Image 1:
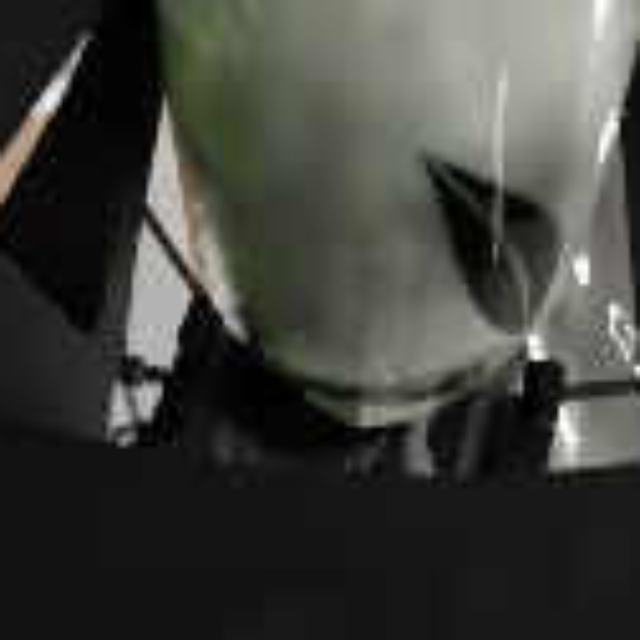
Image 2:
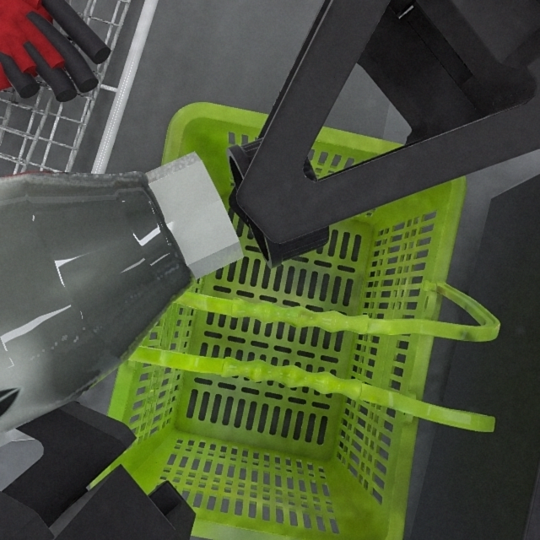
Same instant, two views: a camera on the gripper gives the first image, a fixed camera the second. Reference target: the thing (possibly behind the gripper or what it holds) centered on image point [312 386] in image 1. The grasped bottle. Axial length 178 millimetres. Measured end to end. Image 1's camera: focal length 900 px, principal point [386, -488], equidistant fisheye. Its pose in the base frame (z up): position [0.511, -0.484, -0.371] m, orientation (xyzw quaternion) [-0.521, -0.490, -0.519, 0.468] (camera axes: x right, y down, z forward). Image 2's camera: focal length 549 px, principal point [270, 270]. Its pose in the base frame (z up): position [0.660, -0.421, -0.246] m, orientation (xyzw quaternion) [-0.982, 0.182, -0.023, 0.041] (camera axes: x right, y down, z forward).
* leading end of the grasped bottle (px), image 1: [374, 366]
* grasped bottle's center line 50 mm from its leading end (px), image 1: [384, 215]
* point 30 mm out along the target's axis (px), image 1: [310, 301]
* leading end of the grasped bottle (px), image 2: [219, 204]
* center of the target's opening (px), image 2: [249, 209]
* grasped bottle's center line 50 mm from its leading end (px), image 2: [18, 295]
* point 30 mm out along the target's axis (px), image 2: [136, 250]
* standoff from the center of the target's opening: 6.9 mm
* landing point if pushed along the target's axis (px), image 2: [247, 194]
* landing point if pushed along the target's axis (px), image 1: [373, 384]

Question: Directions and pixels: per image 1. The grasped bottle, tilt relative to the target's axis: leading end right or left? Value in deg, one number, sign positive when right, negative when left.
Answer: 0

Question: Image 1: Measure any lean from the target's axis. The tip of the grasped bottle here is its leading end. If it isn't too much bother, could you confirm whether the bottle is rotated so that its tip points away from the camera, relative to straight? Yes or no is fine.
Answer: Yes

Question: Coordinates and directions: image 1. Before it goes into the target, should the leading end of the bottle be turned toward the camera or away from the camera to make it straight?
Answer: toward

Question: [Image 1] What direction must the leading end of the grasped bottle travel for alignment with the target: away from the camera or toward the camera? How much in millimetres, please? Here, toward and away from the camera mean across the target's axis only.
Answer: toward, 1.0 mm

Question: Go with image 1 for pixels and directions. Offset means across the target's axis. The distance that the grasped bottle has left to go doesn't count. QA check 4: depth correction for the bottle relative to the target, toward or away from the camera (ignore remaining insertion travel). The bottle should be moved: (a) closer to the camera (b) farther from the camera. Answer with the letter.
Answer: a

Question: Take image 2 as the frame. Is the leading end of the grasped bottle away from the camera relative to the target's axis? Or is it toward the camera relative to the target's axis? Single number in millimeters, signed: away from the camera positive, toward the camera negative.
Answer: -9.9

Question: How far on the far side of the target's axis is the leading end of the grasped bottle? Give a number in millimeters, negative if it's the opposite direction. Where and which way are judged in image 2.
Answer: -9.9
